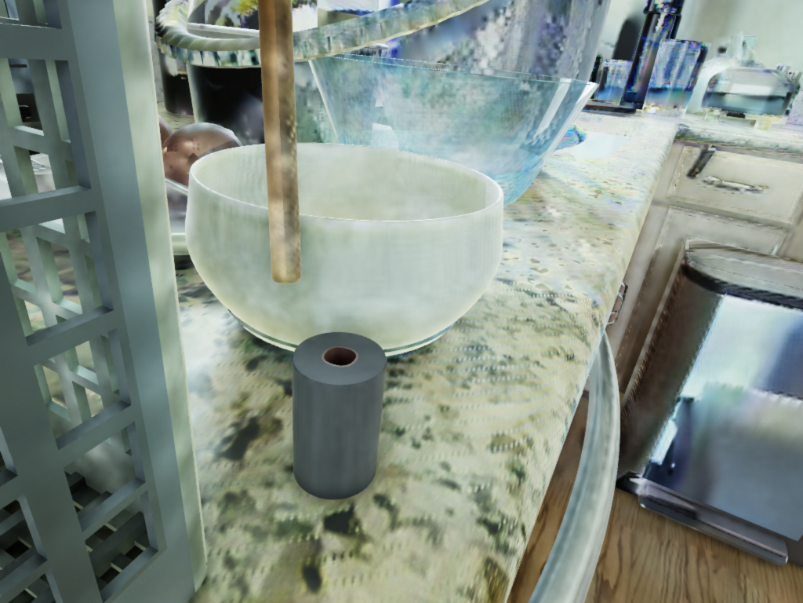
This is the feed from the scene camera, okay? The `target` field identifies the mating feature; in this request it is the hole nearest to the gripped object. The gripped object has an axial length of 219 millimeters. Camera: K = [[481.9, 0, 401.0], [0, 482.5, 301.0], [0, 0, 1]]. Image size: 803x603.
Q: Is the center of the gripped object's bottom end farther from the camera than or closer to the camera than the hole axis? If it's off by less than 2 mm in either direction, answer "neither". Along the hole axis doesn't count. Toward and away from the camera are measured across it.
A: closer
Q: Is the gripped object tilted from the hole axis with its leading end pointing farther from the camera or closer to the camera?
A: closer
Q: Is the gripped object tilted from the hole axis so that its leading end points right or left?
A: right
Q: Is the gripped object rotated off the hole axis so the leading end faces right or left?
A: right
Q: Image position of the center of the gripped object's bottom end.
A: [286, 281]
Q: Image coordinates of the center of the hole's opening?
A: [340, 356]
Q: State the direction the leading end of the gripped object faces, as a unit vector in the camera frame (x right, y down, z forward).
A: [-0.02, 0.97, 0.25]
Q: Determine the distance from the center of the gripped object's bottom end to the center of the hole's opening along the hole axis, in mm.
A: 21 mm
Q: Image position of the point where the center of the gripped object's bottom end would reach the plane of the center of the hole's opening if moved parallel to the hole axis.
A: [288, 370]
